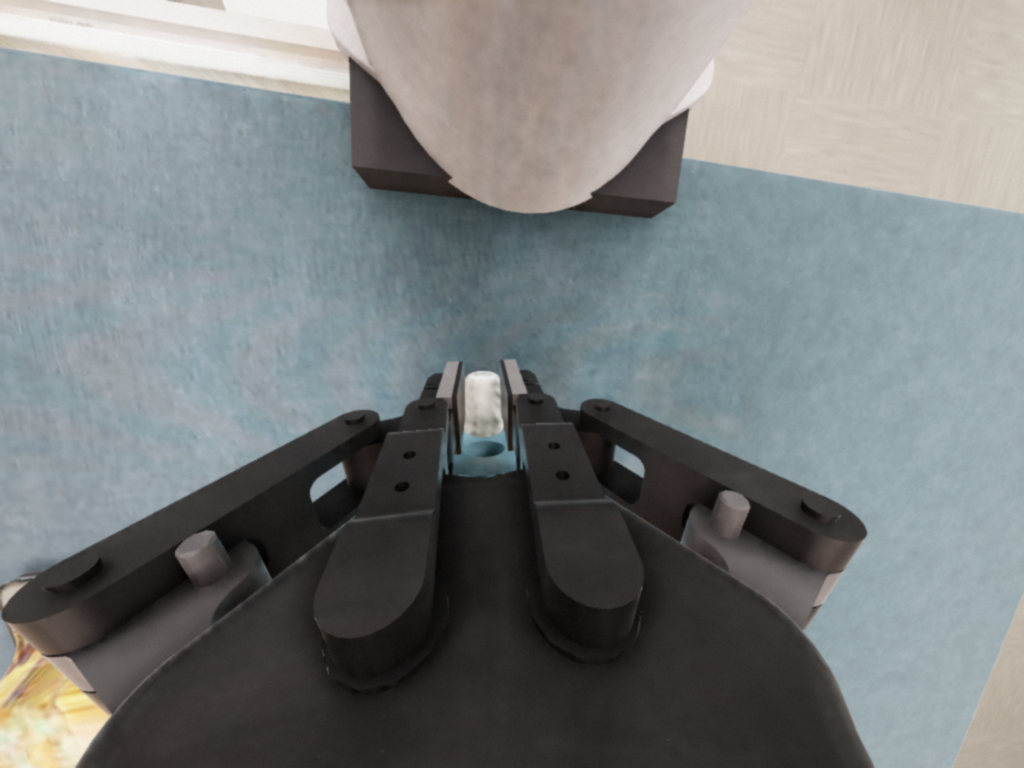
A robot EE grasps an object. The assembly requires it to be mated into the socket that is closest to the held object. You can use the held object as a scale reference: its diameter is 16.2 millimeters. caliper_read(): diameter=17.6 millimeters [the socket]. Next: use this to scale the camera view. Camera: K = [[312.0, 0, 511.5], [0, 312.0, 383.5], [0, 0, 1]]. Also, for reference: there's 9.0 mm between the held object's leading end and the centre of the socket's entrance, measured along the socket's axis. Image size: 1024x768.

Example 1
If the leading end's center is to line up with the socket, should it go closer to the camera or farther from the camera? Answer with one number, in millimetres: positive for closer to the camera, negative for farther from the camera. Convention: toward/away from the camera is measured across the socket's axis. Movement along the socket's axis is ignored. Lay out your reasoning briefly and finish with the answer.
Leading end at x=483, y=427, socket at x=484, y=448
Gap along the axis ≈ 9.0 mm
Pushed straight in, it lands at x=484, y=448
Its miss has a component of 0.2 px farther from the camera
Scale that way ≈ 0.91 px/mm
Offset = 0.2 / 0.91 = 0.2 mm
Final answer: 0.2
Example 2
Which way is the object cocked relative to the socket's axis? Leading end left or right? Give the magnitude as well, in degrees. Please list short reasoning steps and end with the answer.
Leading end at x=483, y=427
20 mm back along its center line: x=482, y=382
If it were straight, that would be at x=482, y=380
The difference has a component of 0.2 px left
At about 2.5 px/mm, that's 0.2 / 2.5 = 0.1 mm
Its back end leans asin(0.1 / 20) = 0° that way
Final answer: 0 deg
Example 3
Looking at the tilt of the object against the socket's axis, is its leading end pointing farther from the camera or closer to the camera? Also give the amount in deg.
9 deg farther
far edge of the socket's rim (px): x=484, y=441
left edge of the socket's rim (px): x=463, y=449
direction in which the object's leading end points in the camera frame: [-0.01, 0.94, 0.33]
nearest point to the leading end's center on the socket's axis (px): x=483, y=428
